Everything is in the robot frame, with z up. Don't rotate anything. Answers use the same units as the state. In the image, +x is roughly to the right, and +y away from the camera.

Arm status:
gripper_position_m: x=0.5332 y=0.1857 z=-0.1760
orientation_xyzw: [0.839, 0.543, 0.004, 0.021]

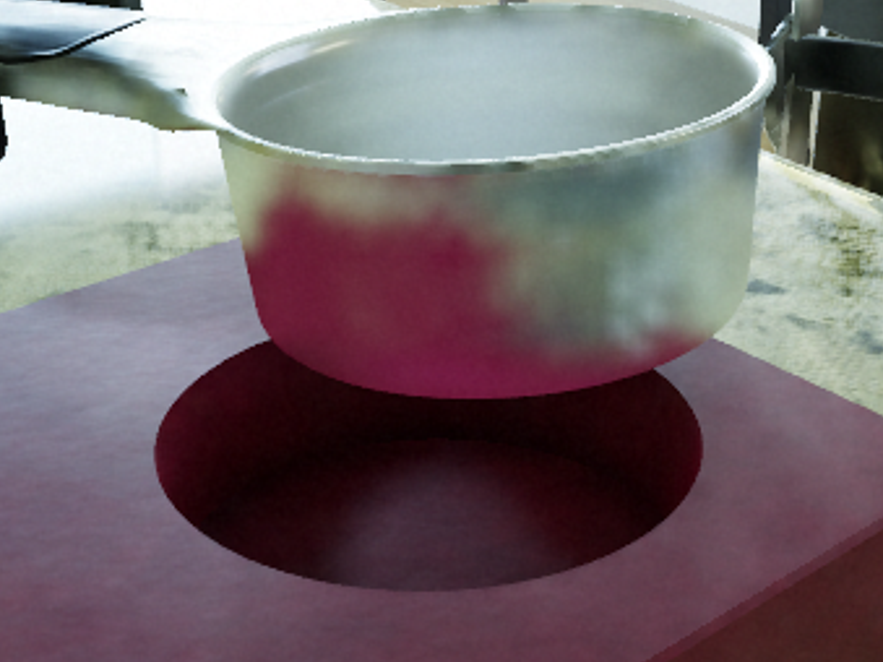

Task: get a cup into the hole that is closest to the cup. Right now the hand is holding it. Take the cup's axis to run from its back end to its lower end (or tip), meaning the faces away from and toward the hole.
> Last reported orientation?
[0.839, 0.543, 0.004, 0.021]
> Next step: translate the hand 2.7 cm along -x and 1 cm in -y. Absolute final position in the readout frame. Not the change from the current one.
x=0.5062 y=0.1757 z=-0.1760
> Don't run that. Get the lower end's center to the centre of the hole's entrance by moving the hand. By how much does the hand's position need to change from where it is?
x=-0.0078 y=-0.0157 z=-0.0080
